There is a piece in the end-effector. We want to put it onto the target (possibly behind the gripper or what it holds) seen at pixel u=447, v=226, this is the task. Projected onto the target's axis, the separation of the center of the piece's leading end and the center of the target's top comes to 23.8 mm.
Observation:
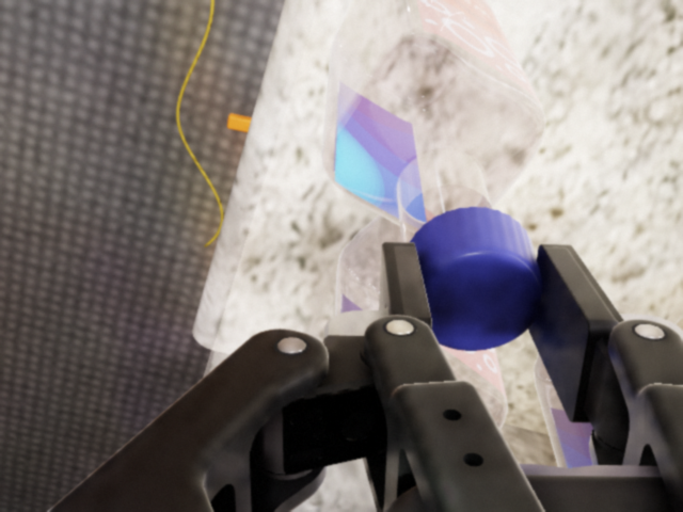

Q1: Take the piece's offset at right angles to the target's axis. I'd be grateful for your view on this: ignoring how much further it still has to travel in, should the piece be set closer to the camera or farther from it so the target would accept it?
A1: farther
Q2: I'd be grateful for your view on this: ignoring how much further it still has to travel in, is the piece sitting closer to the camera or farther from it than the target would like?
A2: closer
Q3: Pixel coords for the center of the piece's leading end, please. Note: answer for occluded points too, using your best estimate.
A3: [468, 260]
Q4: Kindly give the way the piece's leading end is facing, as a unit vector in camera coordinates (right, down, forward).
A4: [0.01, -0.59, 0.81]
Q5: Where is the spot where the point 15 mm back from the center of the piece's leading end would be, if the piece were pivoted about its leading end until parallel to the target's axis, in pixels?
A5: [476, 298]
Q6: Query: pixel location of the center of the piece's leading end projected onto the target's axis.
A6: [457, 277]
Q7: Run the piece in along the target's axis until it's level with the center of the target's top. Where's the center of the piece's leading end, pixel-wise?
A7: [457, 210]
